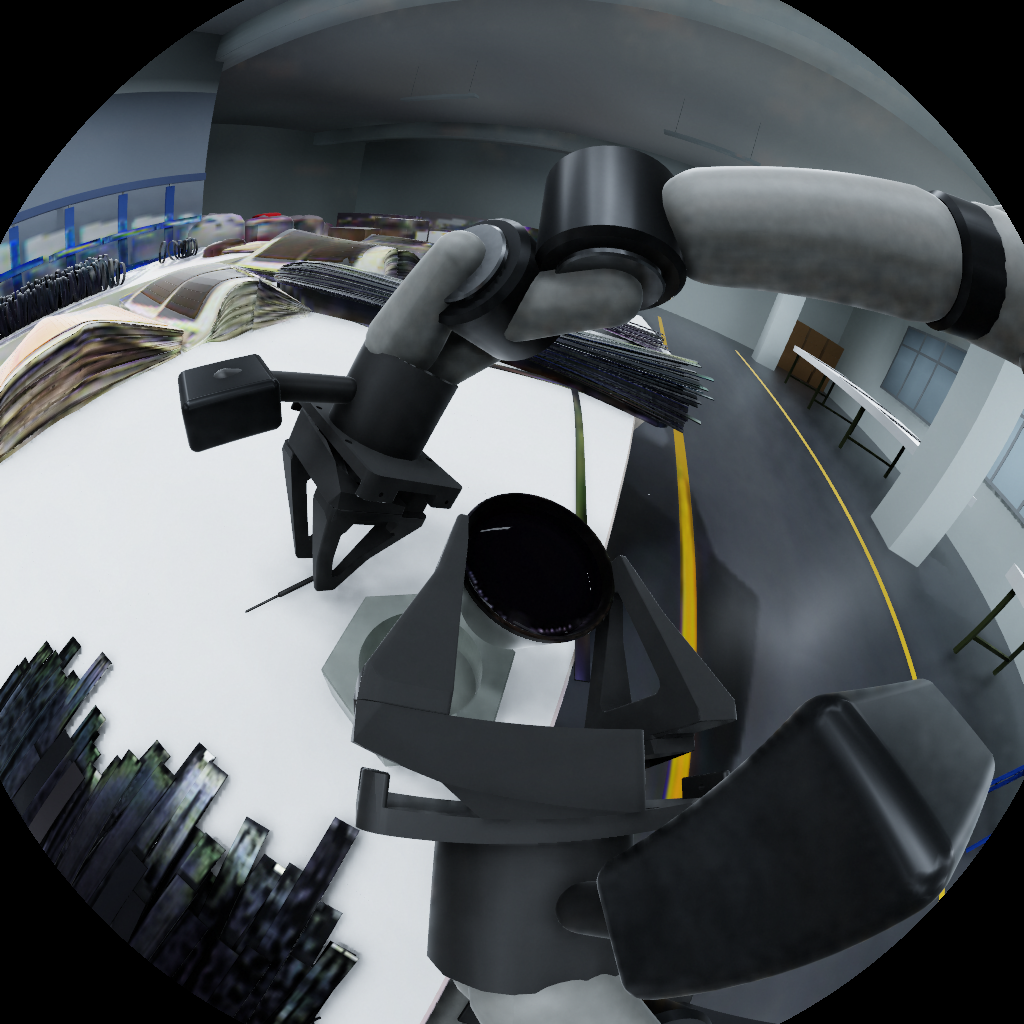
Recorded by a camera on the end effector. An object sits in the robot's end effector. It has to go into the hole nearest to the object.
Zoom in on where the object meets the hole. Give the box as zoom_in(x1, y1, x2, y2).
zoom_in(320, 420, 730, 830)
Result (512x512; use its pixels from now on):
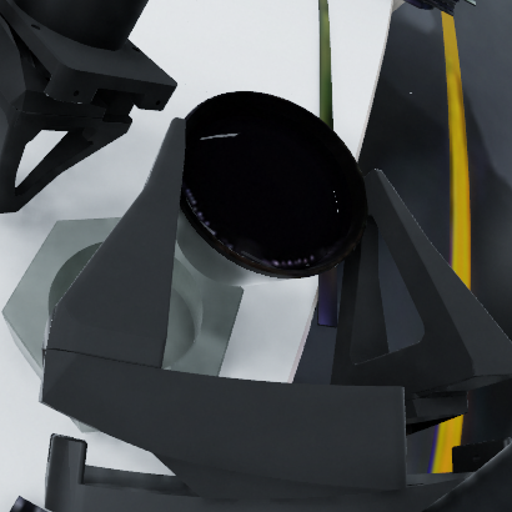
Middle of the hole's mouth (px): [125, 303]
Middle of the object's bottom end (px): [231, 231]
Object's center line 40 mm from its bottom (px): [277, 174]
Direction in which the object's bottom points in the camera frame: [-0.36, 0.61, 0.71]
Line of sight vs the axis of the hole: 26°
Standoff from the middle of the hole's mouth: 36.5 mm
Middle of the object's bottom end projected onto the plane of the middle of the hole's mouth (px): [214, 279]
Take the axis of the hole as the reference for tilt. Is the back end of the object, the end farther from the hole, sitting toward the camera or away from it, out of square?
Toward the camera
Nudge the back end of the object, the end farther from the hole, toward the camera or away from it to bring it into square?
Away from it
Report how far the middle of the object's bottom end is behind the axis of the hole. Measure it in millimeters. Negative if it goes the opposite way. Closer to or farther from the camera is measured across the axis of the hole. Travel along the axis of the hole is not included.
20.4
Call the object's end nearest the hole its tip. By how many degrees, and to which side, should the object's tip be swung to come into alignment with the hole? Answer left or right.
10 degrees, right
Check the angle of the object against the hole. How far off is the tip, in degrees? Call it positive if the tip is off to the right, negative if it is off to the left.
-10°
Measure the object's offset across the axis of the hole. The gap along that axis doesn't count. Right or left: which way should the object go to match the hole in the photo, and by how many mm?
Left, 33.2 mm
